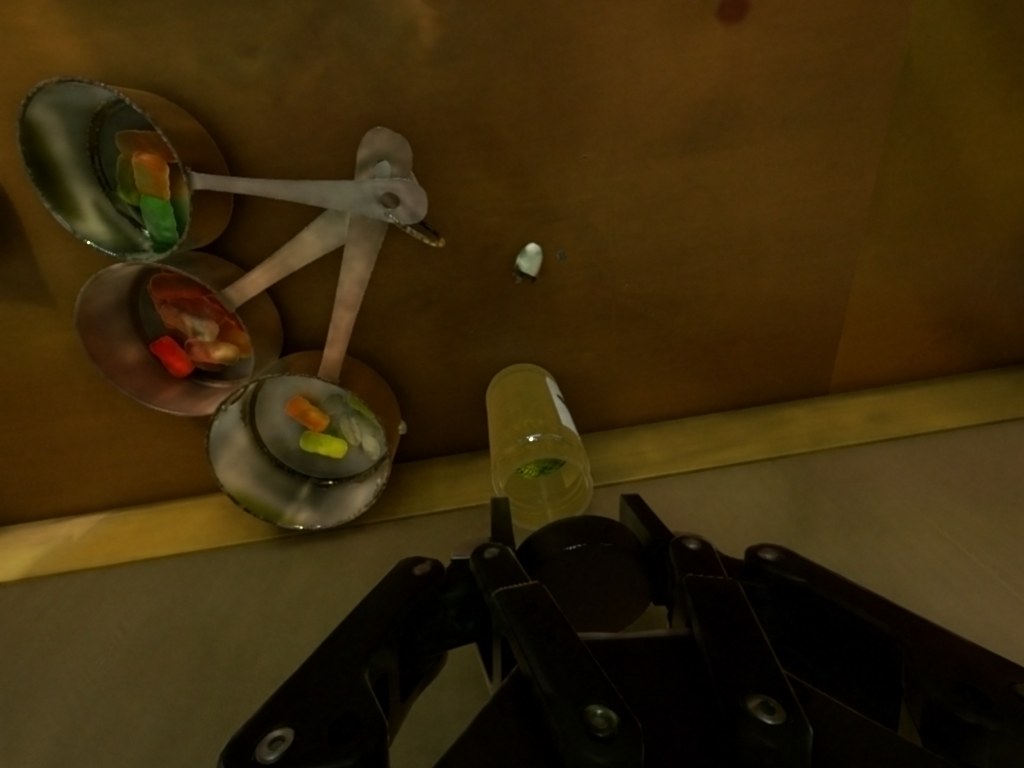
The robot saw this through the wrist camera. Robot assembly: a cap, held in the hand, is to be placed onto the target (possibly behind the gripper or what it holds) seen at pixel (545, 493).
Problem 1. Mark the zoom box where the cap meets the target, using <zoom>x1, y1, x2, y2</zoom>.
<zoom>410, 370, 680, 640</zoom>
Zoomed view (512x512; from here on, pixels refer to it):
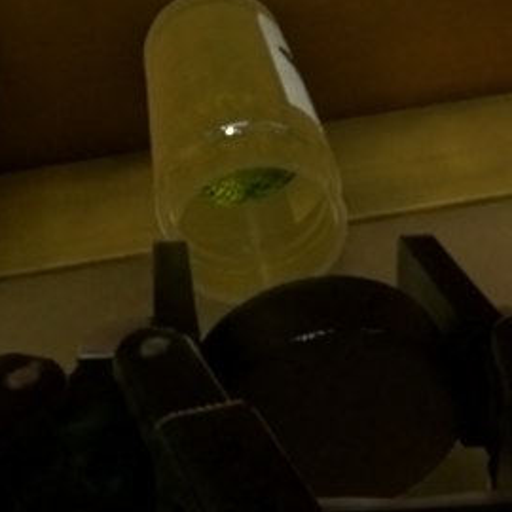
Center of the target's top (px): (257, 235)
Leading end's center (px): (316, 372)
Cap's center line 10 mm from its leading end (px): (330, 422)
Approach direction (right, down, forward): [-0.09, -0.43, 0.90]
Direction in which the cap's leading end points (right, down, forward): [-0.09, -0.43, 0.90]
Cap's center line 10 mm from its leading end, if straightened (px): (330, 422)
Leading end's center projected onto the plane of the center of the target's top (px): (279, 239)
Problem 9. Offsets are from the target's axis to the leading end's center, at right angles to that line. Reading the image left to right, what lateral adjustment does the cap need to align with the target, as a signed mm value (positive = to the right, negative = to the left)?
-4.3 mm
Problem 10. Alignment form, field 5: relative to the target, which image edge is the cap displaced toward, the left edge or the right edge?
Right edge
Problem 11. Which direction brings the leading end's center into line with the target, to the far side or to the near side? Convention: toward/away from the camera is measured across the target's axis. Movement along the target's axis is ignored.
Near side
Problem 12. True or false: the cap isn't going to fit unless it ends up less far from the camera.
True
